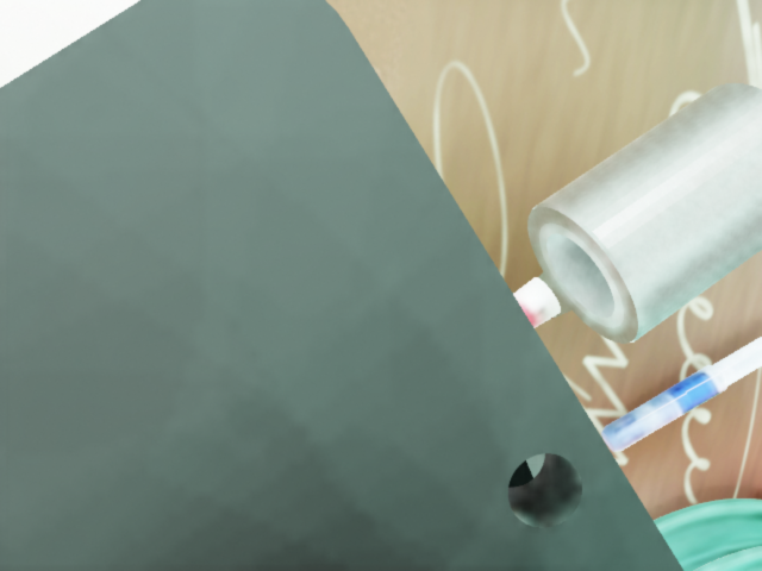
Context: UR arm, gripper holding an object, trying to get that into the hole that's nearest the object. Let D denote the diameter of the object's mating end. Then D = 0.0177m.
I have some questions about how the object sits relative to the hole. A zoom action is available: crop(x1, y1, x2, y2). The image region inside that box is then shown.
crop(460, 170, 640, 350)
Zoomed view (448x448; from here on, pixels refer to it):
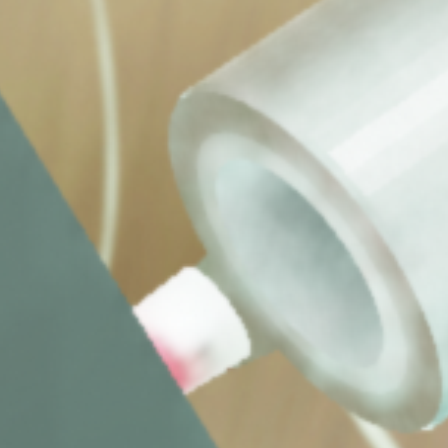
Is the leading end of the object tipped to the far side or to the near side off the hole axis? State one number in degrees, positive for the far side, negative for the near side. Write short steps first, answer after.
Leading end at (216, 312)
10 mm back along its center line: (112, 383)
If it were straight, that would be at (114, 383)
The difference has a component of 1.8 px to the far side
At about 3.43 px/mm, that's 1.8 / 3.43 = 0.5 mm
Its back end leans asin(0.5 / 10) = 3° that way, so its leading end points to the near side
Answer: -3
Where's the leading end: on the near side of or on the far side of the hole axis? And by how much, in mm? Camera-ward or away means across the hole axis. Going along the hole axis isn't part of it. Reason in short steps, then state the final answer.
Leading end at (216, 312), hole at (296, 264)
Gap along the axis ≈ 5.9 mm
Pushed straight in, it lands at (275, 270)
Its miss has a component of 20.8 px to the far side
Scale that way ≈ 4.85 px/mm
Offset = 20.8 / 4.85 = 4.3 mm
Answer: Far side, 4.3 mm
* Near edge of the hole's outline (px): (338, 235)
